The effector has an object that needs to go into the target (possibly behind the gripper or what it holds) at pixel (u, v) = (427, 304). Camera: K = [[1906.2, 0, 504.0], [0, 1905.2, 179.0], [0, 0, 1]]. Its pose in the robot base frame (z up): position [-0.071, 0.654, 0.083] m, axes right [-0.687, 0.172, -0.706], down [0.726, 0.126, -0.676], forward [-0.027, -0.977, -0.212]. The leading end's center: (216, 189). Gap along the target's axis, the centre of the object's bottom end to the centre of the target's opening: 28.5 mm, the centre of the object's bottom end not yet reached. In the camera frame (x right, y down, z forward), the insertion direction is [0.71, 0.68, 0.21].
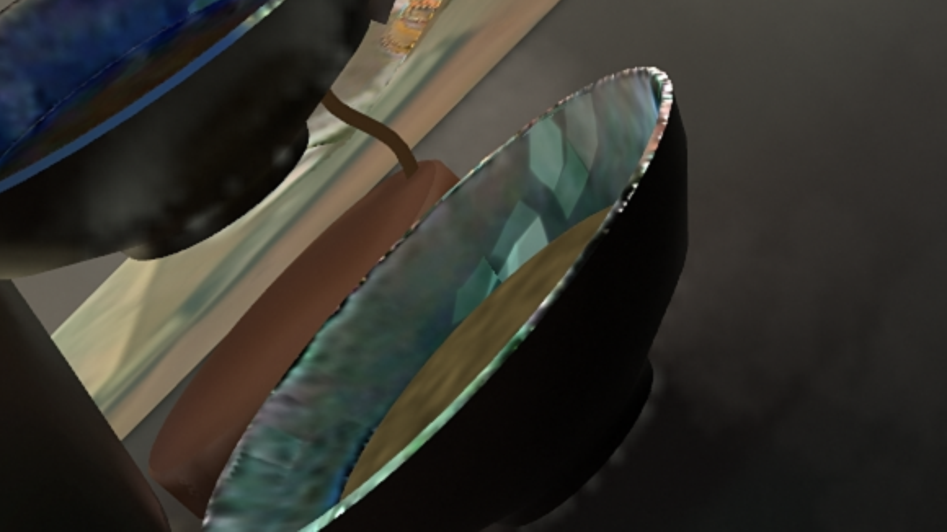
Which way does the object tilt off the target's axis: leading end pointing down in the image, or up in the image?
Down
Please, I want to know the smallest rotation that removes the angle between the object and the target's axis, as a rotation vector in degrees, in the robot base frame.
[12, 13, 0]
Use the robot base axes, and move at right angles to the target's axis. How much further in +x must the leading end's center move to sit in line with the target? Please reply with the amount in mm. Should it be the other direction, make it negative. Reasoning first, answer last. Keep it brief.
Move down in the image ≈ -7.5 mm, along [1.00, 0.07, 0.00]
Move away from the camera ≈ -13.4 mm, along [0.07, -1.00, 0.00]
x: -7.5 × 1.0 + -13.4 × 0.07 = -8.4 mm
Final answer: -8.4
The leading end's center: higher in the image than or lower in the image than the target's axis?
Lower
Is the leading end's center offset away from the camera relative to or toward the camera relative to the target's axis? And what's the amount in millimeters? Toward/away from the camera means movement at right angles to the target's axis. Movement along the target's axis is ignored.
Away, 13.4 mm
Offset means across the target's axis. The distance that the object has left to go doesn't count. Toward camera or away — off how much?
13.4 mm away from the camera.
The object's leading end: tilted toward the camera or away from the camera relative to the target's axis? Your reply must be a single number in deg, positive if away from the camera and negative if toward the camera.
13
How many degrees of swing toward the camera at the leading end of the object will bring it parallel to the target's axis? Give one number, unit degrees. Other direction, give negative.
13
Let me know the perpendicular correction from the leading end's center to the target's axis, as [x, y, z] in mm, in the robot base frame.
[-8.4, 12.8, 0.0]
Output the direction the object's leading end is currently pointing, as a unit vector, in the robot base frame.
[0.22, -0.20, -0.95]
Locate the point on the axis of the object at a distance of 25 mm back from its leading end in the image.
(107, 36)
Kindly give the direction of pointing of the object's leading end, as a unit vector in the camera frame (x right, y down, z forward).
[0.49, 0.78, 0.40]
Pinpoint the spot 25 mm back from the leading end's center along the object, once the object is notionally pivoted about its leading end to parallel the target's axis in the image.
(73, 58)
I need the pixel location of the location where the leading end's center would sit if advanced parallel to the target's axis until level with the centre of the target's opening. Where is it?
(372, 331)
